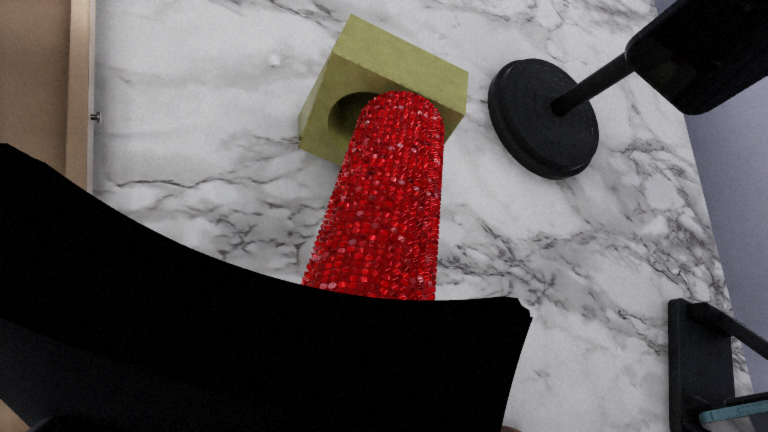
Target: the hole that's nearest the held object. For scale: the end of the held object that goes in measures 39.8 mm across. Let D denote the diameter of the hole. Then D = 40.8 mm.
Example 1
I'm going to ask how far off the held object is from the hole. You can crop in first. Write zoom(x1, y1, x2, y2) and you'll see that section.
zoom(240, 0, 640, 400)
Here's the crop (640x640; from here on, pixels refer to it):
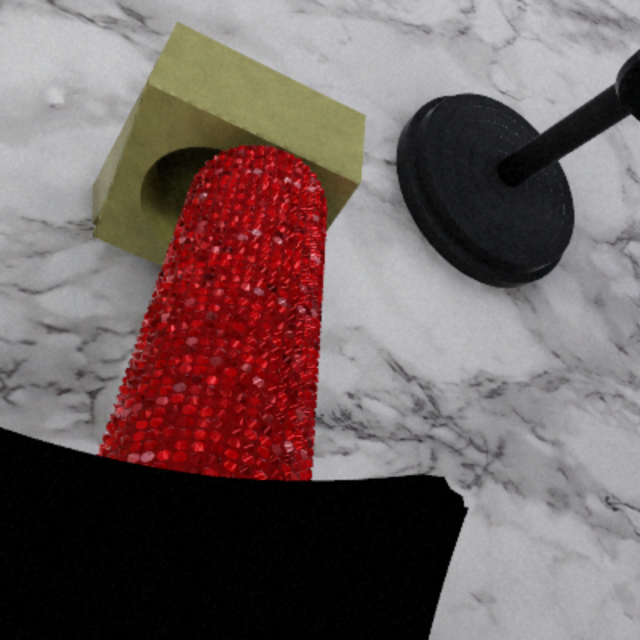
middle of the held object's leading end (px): x=258, y=203
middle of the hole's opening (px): x=207, y=207
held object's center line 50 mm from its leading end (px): x=235, y=317
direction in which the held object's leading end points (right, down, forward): [0.13, -0.67, 0.73]
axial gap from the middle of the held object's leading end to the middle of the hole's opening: 4 mm
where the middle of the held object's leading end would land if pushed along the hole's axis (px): x=259, y=196
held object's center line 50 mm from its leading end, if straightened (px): x=229, y=328
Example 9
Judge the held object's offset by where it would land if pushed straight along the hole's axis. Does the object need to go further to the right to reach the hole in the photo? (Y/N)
N
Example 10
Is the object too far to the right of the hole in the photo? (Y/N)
Y
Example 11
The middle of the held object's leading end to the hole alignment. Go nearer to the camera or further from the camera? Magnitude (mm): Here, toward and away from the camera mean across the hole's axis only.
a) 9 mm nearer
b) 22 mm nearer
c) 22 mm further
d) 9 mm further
d
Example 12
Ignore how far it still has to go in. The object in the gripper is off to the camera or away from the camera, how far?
To the camera, 9 mm.
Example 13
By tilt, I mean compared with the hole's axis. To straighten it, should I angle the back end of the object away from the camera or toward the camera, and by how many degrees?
Away from the camera, 5 degrees
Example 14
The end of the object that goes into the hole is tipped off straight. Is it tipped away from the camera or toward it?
away
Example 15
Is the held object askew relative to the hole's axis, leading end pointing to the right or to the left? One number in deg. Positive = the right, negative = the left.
-1
